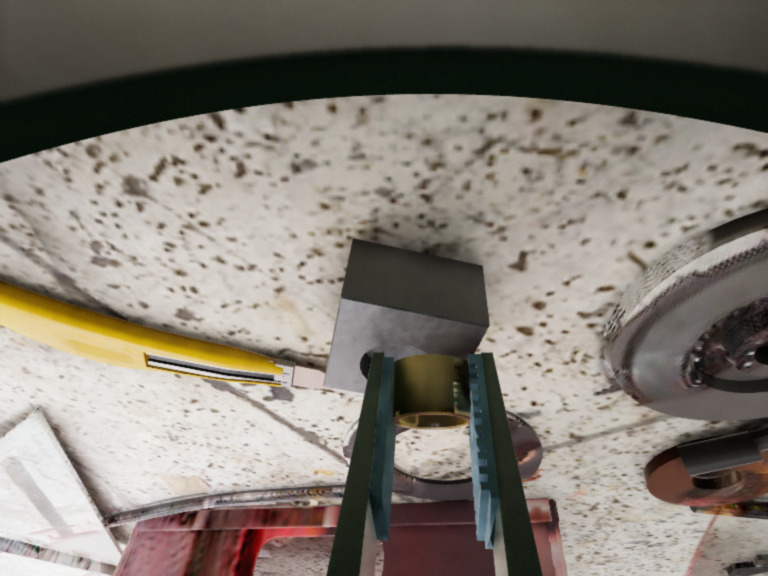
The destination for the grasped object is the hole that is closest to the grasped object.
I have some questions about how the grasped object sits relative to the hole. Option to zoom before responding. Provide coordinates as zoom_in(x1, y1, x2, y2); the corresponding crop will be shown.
zoom_in(310, 240, 560, 490)
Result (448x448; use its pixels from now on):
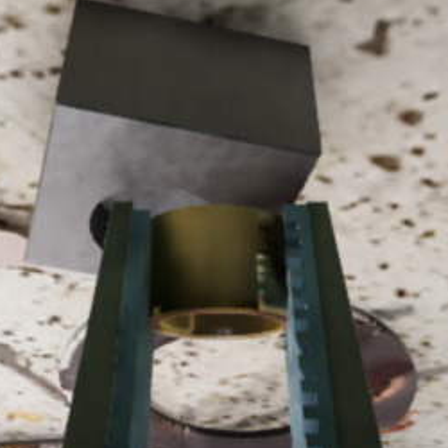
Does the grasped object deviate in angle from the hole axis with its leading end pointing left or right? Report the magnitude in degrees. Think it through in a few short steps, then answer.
Leading end at (218, 228)
10 mm back along its center line: (219, 283)
If it were straight, that would be at (218, 275)
The difference has a component of 2.1 px right
At about 5.79 px/mm, that's 2.1 / 5.79 = 0.4 mm
Its rear end leans asin(0.4 / 10) = 2° that way, so its leading end points left
Answer: left, 2°
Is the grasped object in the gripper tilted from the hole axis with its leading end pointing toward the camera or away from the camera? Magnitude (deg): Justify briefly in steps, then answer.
If it were straight, the grasped object would be seen about 52° from end-on
It's seen about 72° from end-on
Its rear end leans 72 - 52 = 20° away from the camera, so its leading end points toward the camera
Answer: toward, 20°
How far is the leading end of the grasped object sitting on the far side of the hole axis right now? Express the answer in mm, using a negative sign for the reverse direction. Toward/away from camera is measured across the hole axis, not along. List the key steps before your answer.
Leading end at (218, 228), hole at (157, 230)
Gap along the axis ≈ 9.4 mm
Pushed straight in, it lands at (218, 188)
Its miss has a component of 44.3 px toward the camera
Scale that way ≈ 3.27 px/mm
Offset = 44.3 / 3.27 = 13.5 mm
Answer: -13.5
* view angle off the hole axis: 52°
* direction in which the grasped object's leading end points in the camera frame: [0.03, -0.88, 0.47]
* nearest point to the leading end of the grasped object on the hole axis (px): (154, 269)
